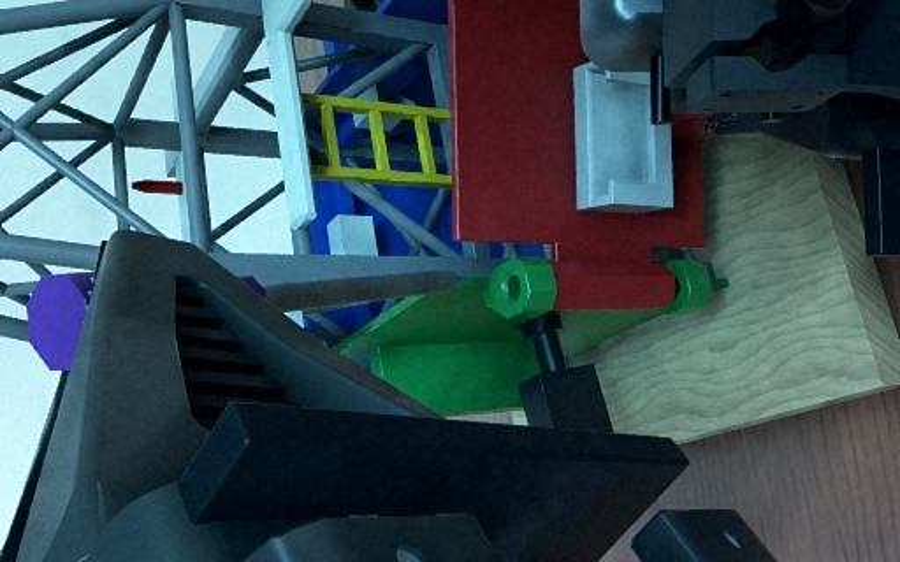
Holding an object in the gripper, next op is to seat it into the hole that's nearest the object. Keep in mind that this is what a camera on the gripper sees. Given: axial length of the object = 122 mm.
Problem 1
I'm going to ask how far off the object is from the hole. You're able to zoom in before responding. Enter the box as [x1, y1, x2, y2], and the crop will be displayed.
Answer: [320, 160, 560, 400]
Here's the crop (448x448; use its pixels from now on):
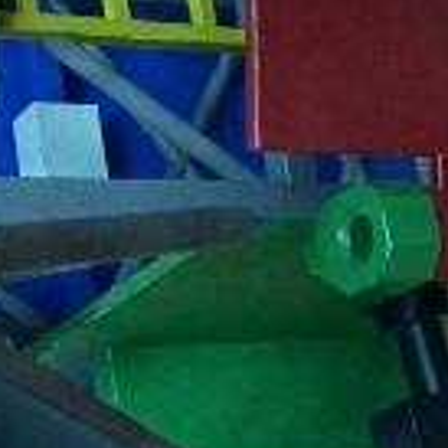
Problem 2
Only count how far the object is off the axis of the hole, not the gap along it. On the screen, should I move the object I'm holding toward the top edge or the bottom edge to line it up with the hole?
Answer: bottom
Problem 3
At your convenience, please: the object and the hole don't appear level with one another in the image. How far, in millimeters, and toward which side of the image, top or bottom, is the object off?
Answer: Toward the top, 2.3 mm
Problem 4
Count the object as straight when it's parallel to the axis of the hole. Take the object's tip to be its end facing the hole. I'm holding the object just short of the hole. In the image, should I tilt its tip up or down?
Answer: Down
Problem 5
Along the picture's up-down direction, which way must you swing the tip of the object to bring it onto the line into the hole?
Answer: Downward
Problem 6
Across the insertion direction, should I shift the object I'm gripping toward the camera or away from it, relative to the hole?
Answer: I should shift it away from the camera.
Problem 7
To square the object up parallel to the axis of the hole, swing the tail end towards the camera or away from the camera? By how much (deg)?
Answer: away, 27.2°
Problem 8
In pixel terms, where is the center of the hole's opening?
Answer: (355,237)
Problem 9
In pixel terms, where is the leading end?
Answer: (257,222)
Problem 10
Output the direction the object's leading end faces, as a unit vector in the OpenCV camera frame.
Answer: [0.52, -0.06, 0.85]
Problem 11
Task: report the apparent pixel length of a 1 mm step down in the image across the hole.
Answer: 6.6
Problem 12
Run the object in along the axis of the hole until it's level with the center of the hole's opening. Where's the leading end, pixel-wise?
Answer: (367,222)
